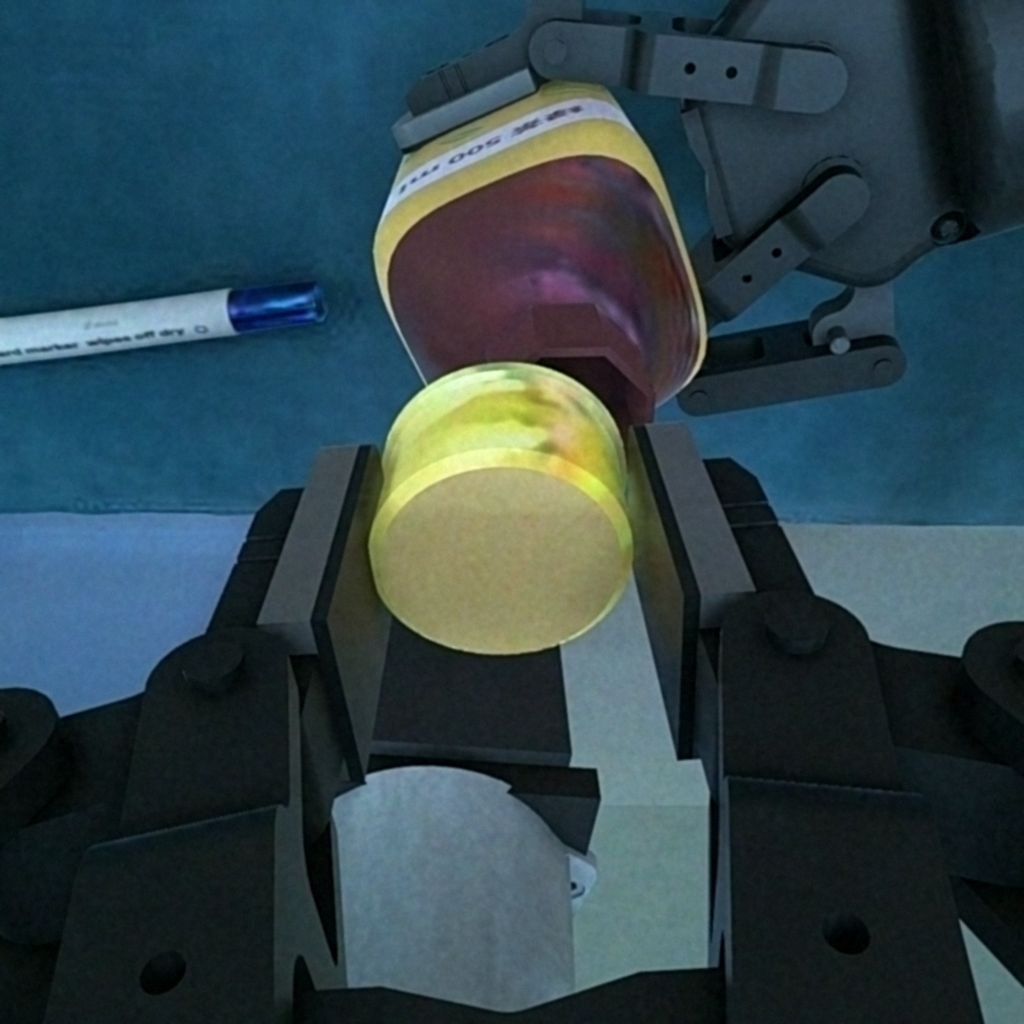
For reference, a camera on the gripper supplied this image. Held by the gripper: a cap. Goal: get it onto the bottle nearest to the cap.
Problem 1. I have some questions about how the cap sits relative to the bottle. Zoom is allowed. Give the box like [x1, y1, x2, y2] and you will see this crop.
[240, 180, 780, 720]
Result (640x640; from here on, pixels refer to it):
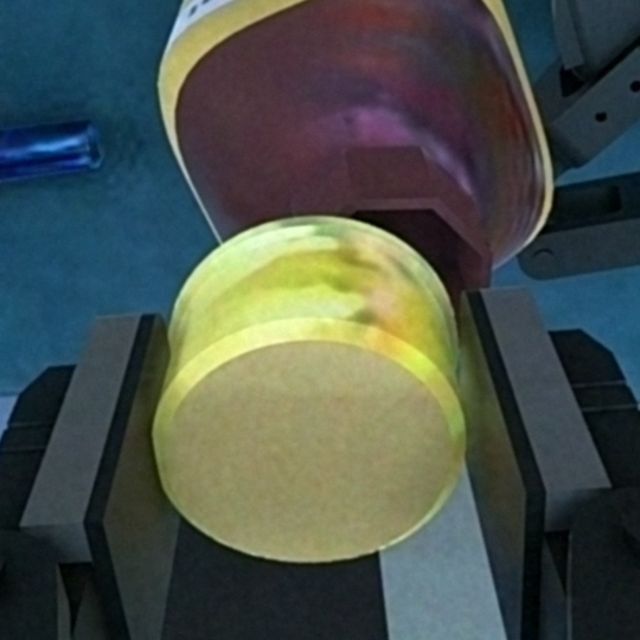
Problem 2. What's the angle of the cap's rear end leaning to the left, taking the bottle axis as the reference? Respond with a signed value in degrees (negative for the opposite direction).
1.1
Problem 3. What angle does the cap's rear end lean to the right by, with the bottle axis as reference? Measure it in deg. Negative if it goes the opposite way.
-1.1
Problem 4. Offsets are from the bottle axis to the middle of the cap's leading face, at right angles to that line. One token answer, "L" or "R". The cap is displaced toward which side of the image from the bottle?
L
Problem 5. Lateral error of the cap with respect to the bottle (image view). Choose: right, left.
Left
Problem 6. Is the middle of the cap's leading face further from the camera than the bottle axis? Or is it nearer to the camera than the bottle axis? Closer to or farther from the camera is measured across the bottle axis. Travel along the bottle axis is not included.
nearer
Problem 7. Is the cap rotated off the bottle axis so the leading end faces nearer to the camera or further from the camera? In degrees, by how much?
0.7° nearer
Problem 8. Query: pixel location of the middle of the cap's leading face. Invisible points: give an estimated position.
[313, 343]
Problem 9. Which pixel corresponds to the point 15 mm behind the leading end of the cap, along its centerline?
[313, 415]
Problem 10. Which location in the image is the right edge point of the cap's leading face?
[455, 327]
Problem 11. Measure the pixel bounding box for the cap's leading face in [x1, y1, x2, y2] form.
[171, 214, 455, 456]
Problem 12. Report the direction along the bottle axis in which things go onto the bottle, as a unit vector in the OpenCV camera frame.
[-0.03, -0.53, 0.85]
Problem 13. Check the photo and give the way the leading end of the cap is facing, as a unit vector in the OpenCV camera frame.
[-0.01, -0.55, 0.84]
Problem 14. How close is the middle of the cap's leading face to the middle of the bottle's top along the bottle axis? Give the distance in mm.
16.5 mm
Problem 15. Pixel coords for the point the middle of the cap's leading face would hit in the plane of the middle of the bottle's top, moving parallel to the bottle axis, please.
[310, 280]
